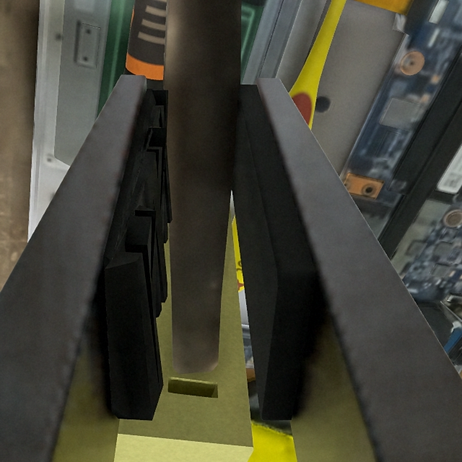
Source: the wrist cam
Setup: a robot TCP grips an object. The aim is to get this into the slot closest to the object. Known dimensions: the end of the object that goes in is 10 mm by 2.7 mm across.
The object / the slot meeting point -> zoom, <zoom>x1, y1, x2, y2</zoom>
<zoom>110, 220, 330, 440</zoom>
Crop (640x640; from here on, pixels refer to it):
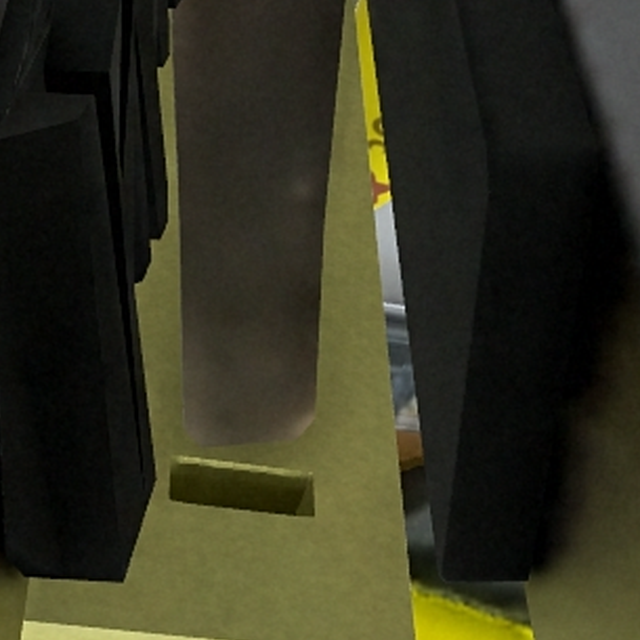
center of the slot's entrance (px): (242, 486)
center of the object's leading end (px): (247, 433)
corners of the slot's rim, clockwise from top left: (170, 454), (313, 472), (314, 518), (168, 501)
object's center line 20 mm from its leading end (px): (252, 239)
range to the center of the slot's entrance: 12.0 cm
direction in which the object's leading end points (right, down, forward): [-0.06, 0.82, 0.56]
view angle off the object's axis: 40°
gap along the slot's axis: 0.4 cm
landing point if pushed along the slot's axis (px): (235, 468)
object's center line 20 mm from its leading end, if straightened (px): (313, 253)
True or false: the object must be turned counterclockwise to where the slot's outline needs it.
False
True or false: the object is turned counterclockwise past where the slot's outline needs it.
True
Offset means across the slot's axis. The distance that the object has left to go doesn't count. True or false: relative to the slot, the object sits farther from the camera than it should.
True
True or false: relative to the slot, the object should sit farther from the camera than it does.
False
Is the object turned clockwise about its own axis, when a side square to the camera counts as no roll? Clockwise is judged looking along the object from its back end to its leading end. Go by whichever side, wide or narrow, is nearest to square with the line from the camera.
no
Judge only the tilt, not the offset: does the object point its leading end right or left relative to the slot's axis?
right
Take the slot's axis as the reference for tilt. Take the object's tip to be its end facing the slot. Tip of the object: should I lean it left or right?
Left.
